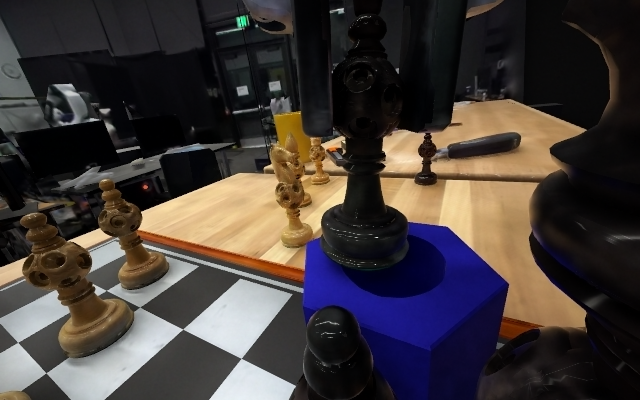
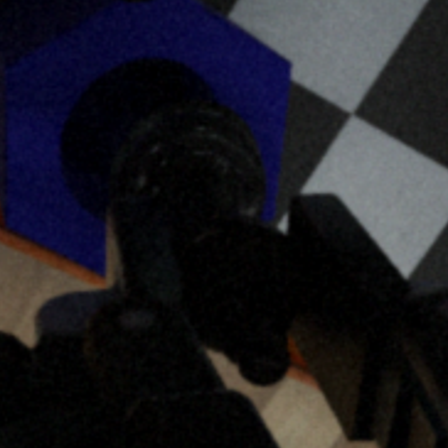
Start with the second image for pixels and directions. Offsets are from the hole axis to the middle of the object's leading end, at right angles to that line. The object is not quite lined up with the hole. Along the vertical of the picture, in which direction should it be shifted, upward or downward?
Upward
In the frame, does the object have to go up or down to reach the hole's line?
It has to go up in the frame.
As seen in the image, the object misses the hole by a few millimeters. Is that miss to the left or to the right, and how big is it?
To the right, 7 mm
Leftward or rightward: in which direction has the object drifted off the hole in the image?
Rightward
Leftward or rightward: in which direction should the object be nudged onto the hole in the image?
Leftward
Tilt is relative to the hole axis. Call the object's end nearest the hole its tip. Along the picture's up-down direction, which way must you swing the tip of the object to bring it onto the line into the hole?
Downward
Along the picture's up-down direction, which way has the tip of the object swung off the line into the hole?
Upward
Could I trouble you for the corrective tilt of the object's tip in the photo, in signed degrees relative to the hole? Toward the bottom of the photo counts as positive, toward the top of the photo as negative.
+2°
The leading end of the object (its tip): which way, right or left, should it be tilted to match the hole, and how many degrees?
Left, 5°
